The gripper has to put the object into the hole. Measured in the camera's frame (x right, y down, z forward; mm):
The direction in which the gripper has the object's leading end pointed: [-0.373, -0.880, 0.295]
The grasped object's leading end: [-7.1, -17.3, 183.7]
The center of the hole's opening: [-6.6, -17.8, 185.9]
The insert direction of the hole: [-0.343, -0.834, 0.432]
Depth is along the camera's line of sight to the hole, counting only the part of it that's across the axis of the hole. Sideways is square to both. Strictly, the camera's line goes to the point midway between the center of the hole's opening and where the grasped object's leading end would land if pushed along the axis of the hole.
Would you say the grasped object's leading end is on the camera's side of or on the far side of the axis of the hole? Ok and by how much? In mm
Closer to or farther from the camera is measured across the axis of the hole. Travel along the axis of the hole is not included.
camera's side, 1.9 mm

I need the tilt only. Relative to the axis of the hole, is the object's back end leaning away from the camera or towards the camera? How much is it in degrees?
away, 8°

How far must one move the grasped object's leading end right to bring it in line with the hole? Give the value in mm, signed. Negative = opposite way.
0.7
